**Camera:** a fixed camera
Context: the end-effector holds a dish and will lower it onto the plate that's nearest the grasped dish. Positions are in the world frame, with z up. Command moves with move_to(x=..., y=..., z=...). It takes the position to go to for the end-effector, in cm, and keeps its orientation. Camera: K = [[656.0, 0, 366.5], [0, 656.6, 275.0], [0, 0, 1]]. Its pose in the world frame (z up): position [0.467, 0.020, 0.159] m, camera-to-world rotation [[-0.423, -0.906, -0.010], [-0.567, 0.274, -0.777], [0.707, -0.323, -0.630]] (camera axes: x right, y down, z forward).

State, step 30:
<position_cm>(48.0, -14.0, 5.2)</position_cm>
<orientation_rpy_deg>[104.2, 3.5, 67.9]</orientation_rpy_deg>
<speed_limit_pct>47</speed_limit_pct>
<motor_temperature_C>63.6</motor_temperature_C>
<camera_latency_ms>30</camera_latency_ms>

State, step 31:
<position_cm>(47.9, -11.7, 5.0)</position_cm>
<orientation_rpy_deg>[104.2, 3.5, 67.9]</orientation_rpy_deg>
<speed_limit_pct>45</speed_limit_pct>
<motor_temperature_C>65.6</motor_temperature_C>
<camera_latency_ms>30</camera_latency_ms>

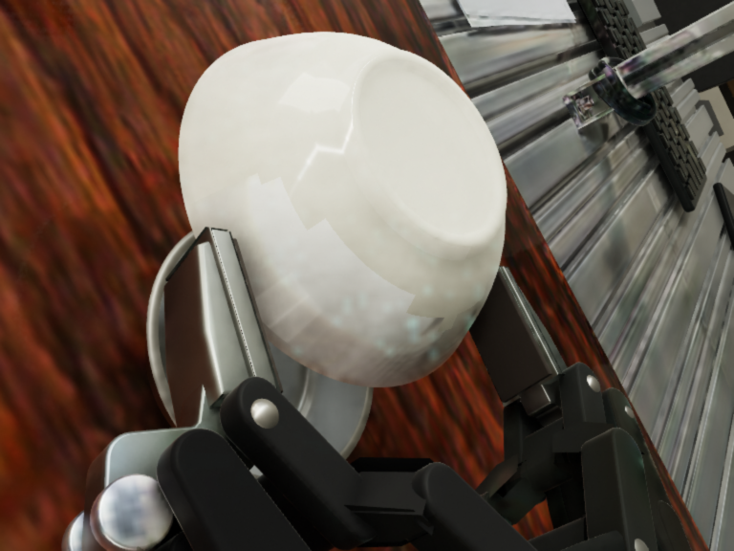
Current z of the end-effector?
5.0 cm

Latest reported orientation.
[104.2, 3.5, 67.9]

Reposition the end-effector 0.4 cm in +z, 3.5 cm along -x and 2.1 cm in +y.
move_to(x=44.4, y=-9.6, z=5.4)

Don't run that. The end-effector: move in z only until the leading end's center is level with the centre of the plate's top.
move_to(x=47.9, y=-11.7, z=2.1)
